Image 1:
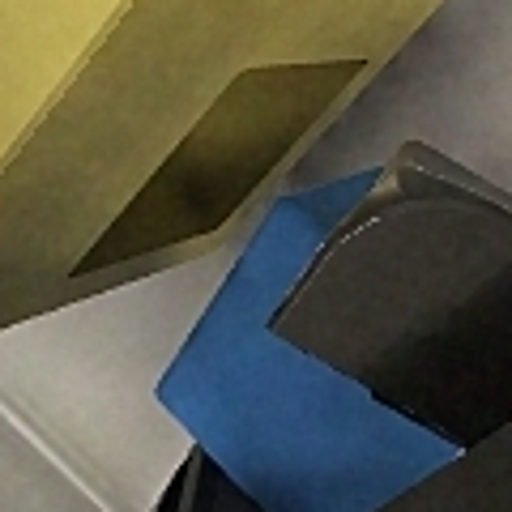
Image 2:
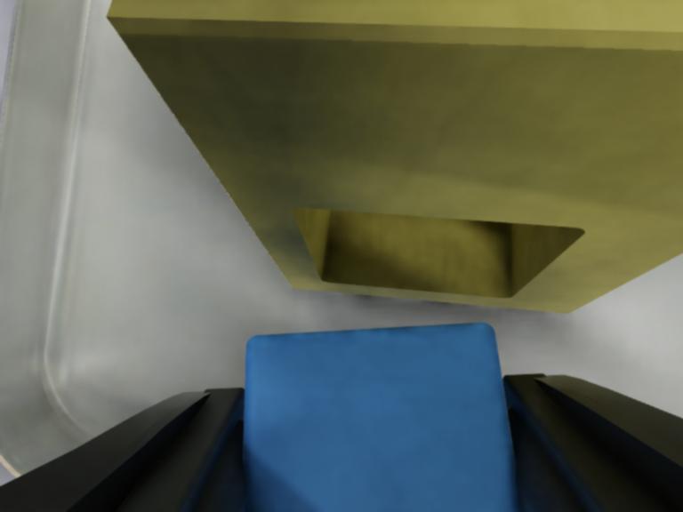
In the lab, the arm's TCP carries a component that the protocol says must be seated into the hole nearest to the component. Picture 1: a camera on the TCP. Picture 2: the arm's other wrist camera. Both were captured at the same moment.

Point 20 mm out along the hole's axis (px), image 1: (313, 264)
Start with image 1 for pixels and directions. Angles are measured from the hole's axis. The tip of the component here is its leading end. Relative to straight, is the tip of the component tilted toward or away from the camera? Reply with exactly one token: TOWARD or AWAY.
AWAY
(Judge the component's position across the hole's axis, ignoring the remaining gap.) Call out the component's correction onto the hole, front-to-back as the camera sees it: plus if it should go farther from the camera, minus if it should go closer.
-7.7 mm
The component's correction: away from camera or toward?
Toward the camera.
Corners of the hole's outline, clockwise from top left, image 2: (289, 206), (590, 228), (510, 298), (322, 281)
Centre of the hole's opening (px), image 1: (227, 162)
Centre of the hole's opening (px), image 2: (421, 262)
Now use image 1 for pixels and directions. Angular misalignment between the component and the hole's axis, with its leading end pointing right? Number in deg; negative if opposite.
-8
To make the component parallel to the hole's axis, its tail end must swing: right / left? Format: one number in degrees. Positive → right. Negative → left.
-8
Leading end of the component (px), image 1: (272, 270)
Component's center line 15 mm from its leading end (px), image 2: (375, 431)
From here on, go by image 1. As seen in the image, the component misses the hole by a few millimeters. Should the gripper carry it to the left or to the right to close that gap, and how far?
To the right, 5.1 mm
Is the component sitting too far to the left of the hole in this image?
Yes
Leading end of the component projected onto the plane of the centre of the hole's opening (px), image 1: (211, 194)
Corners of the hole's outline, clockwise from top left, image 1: (242, 68), (371, 58), (217, 230), (62, 281)
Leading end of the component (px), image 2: (370, 344)
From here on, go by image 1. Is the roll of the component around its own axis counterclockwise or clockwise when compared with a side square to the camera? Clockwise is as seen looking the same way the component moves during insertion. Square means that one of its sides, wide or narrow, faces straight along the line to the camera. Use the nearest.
Counterclockwise
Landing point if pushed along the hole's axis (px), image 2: (377, 265)
